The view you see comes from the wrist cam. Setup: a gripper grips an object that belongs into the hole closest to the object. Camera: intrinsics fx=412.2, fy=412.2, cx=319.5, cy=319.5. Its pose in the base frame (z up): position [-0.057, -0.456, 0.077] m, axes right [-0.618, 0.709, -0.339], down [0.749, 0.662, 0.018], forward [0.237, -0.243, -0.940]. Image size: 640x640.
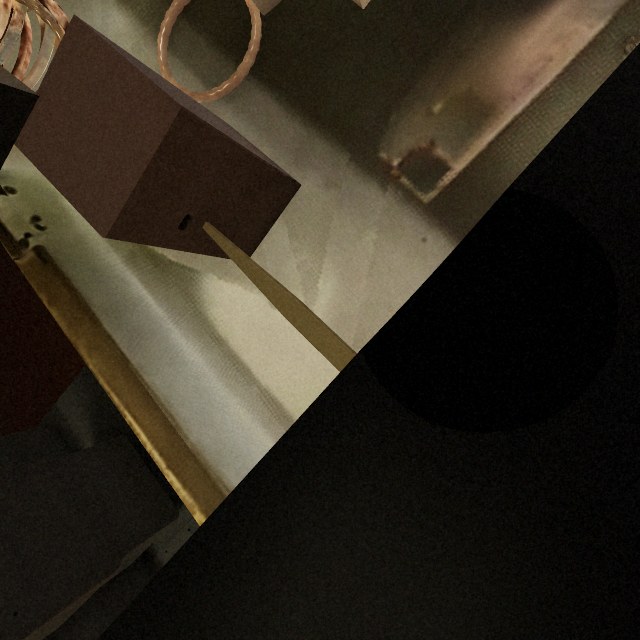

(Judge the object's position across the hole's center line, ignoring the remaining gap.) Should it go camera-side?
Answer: No.
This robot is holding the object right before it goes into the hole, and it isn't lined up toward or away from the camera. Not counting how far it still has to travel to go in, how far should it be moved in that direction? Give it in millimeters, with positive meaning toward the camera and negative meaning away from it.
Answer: -3.1 mm
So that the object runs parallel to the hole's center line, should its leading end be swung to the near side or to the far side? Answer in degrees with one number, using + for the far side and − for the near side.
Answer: 1
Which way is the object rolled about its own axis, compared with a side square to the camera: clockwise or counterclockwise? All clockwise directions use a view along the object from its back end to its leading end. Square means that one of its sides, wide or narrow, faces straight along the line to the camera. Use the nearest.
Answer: counterclockwise
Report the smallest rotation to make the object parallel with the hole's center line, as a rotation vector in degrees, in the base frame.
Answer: [1, 0, 1]
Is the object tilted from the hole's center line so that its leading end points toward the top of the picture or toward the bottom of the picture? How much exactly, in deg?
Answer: 0°
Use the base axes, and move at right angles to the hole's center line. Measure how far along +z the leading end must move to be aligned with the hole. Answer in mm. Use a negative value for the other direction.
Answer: -1.8
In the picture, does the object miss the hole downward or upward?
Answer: It misses upward in the picture.
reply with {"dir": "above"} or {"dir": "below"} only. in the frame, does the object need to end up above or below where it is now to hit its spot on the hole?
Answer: {"dir": "below"}
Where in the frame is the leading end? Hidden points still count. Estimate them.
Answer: (205, 225)
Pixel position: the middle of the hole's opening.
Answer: (185, 222)
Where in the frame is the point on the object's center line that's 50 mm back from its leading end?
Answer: (311, 327)
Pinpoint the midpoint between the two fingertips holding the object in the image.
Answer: (468, 476)
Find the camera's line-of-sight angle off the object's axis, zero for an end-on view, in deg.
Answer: 57°
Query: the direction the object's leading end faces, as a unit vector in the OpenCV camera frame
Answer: [-0.71, -0.67, 0.23]
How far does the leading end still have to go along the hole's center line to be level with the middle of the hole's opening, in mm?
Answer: 8.4 mm
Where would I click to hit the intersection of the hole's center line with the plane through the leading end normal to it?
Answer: (201, 237)
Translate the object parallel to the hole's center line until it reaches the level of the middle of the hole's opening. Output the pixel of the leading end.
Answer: (189, 209)
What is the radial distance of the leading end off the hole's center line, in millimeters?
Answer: 5.1 mm
